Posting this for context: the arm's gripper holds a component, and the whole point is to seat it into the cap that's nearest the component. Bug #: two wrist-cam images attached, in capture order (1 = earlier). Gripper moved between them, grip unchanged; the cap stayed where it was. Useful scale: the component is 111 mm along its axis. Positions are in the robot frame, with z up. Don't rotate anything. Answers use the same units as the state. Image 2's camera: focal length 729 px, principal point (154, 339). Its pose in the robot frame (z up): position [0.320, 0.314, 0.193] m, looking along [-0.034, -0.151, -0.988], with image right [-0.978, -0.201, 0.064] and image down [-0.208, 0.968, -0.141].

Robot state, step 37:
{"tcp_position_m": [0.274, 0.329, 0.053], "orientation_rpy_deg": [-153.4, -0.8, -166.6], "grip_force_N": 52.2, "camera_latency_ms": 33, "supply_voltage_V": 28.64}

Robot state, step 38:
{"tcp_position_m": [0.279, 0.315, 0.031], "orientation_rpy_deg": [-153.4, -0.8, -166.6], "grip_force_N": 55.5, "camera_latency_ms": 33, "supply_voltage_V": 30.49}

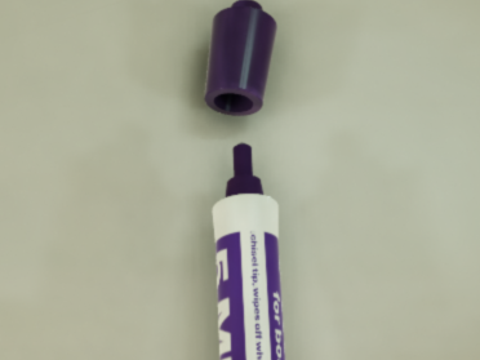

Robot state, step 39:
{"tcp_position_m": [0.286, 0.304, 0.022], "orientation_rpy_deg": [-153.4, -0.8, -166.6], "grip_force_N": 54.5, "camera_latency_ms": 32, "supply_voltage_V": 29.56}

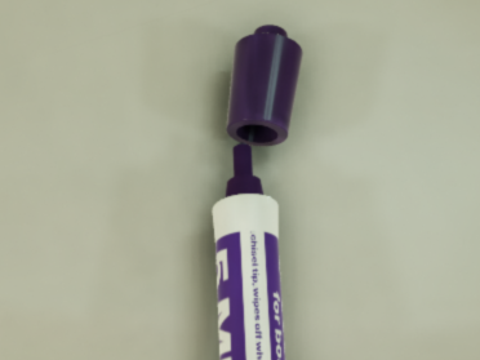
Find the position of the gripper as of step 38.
[0.279, 0.315, 0.031]
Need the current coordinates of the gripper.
[0.286, 0.304, 0.022]
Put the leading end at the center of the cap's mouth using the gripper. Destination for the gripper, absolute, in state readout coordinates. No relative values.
[0.282, 0.301, 0.023]
